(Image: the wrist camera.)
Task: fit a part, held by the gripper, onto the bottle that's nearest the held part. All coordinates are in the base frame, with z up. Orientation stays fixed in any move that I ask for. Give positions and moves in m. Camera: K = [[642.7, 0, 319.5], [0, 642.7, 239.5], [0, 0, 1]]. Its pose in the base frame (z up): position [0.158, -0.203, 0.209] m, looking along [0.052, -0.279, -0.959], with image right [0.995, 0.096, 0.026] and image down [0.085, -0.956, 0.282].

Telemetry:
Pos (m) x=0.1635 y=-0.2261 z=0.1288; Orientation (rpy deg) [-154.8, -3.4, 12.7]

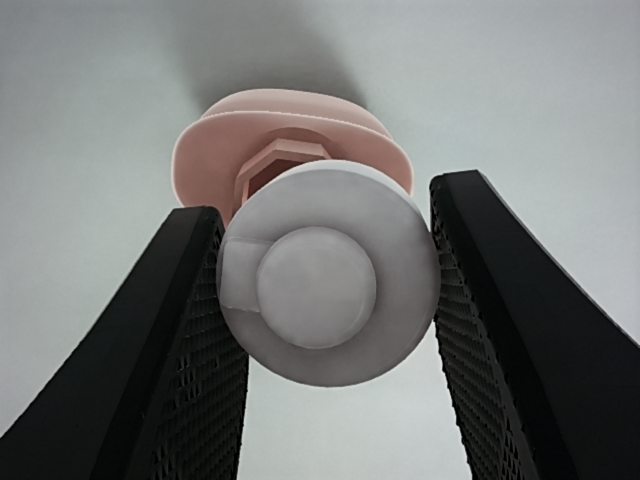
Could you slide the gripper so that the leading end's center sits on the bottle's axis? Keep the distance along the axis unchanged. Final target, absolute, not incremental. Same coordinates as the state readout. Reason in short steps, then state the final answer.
Now at x=0.1635 y=-0.2261 z=0.1288
Move by x=-0.0060 y=0.0008 z=0.0000
x: 0.1635 - 0.0060 = 0.1575
y: -0.2261 + 0.0008 = -0.2253
z: 0.1288 + 0.0000 = 0.1288
Final answer: x=0.1575 y=-0.2253 z=0.1288
